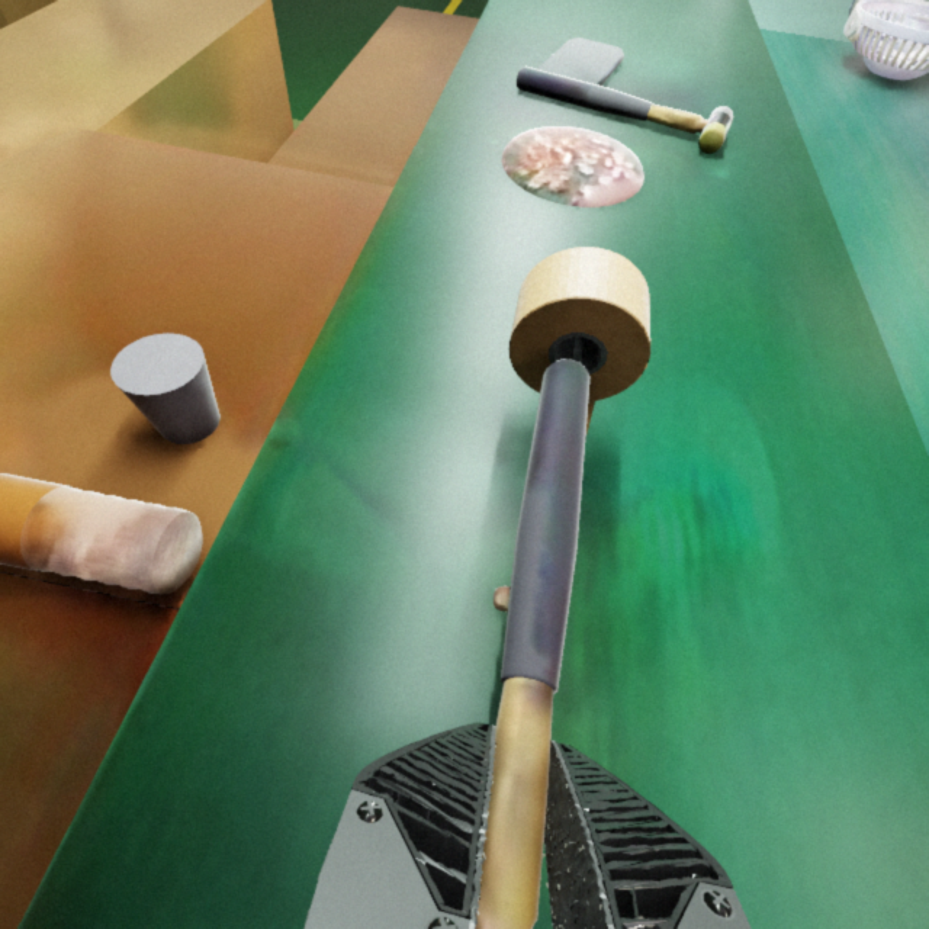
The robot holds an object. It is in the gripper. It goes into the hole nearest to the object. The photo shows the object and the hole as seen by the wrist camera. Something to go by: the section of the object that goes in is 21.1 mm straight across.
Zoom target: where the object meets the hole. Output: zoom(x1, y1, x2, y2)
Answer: zoom(460, 280, 680, 500)
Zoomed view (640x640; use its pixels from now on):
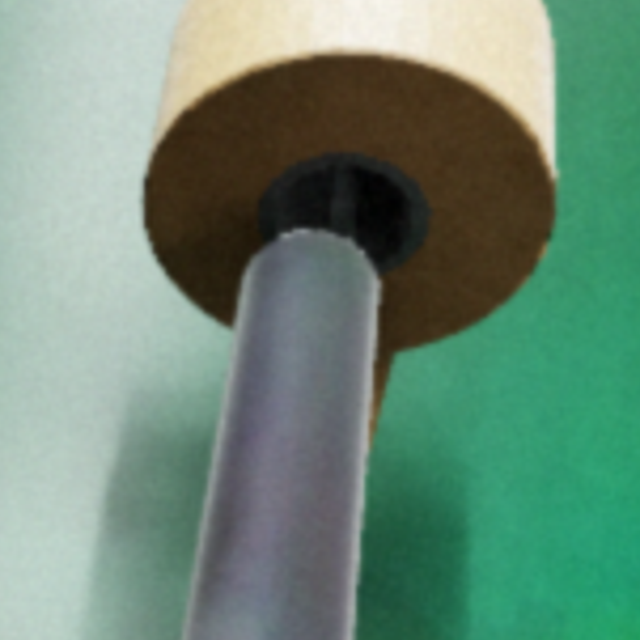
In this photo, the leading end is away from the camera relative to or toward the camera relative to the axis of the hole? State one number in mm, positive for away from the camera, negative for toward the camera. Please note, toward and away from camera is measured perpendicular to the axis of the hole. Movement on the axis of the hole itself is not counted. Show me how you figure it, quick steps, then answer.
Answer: Leading end at x=311, y=274, hole at x=342, y=220
Gap along the axis ≈ 9.3 mm
Pushed straight in, it lands at x=315, y=233
Its miss has a component of 15.4 px away from the camera
Scale that way ≈ 4.68 px/mm
Offset = 15.4 / 4.68 = 3.3 mm
=> +3.3
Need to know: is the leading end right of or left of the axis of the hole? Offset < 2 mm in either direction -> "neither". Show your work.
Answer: Leading end at x=311, y=274, hole at x=342, y=220
Gap along the axis ≈ 9.3 mm
Pushed straight in, it lands at x=315, y=233
Its miss has a component of 25.4 px left
Scale that way ≈ 6.3 px/mm
Offset = 25.4 / 6.3 = 4.0 mm
=> Left
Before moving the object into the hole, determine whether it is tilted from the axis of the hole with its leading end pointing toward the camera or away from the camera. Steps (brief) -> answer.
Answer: If it were straight, the object would be seen about 44° from end-on
It's seen about 37° from end-on
Its rear end leans 44 - 37 = 7° toward the camera, so its leading end points away from the camera
=> Away
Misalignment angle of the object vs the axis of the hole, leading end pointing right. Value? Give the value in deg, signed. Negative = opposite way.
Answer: +1
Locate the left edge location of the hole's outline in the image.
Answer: x=272, y=216
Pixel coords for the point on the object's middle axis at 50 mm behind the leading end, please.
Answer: x=284, y=495
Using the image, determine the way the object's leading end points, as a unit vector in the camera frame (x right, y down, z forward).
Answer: [0.20, -0.72, 0.66]
